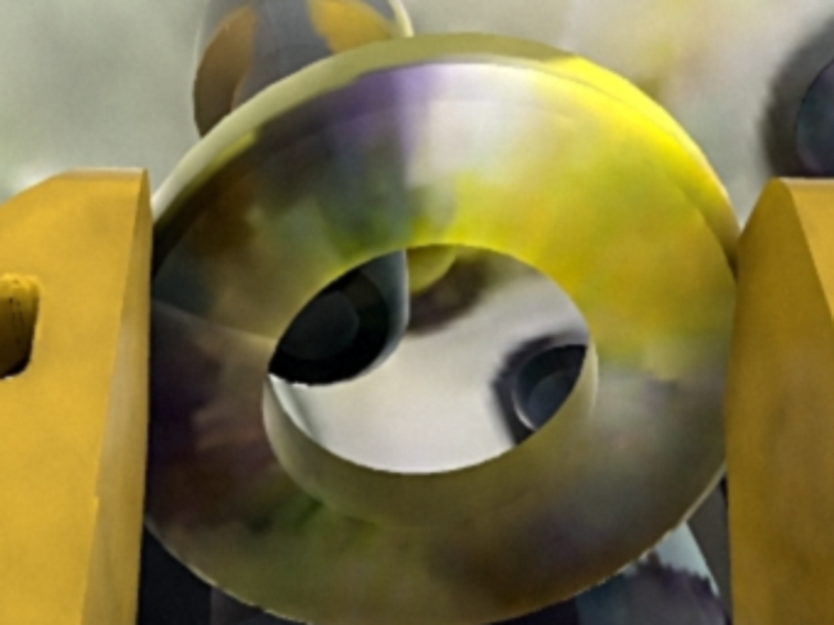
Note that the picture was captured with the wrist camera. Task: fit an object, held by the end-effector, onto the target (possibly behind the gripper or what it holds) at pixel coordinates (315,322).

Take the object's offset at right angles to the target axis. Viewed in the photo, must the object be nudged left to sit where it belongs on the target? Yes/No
Yes

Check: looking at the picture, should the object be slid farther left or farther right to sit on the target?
Farther left

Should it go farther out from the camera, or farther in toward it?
Farther out from the camera, 2 mm.

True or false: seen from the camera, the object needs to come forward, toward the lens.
False

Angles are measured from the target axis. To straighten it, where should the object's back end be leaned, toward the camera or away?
It should be leaned away from the camera.

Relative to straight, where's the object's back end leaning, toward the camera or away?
It's leaning toward the camera.

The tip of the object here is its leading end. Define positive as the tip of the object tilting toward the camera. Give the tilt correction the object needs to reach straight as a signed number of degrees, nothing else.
6
